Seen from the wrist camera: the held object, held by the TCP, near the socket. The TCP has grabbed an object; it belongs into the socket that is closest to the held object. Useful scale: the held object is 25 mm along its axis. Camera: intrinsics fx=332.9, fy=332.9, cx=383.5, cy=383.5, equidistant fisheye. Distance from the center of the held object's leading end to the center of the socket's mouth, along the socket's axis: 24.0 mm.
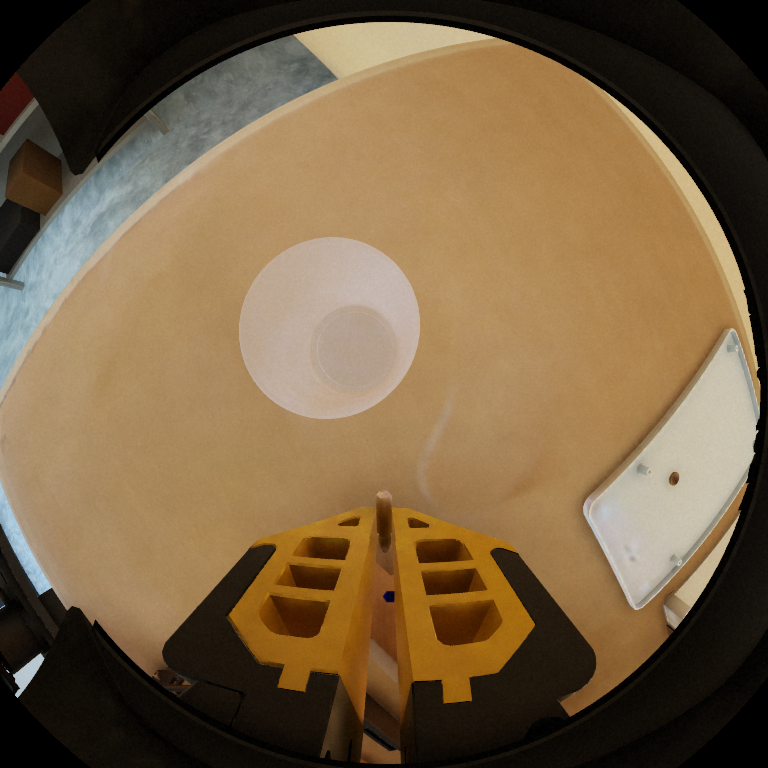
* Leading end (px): [385, 551]
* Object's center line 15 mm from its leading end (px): [384, 519]
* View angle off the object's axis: 37.8 degrees
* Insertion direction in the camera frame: [0.00, 0.92, 0.38]
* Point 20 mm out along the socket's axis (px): [391, 565]
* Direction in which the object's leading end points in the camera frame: [0.02, 0.92, 0.40]
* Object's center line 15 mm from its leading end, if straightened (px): [385, 519]
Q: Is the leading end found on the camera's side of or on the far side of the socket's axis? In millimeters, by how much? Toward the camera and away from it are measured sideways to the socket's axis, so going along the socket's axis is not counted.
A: 3 mm to the far side
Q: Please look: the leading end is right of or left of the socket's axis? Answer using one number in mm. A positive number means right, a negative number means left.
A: -2
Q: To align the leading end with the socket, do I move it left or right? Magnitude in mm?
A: 2 mm right
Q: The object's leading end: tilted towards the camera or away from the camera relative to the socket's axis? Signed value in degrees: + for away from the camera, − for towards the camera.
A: 1.1
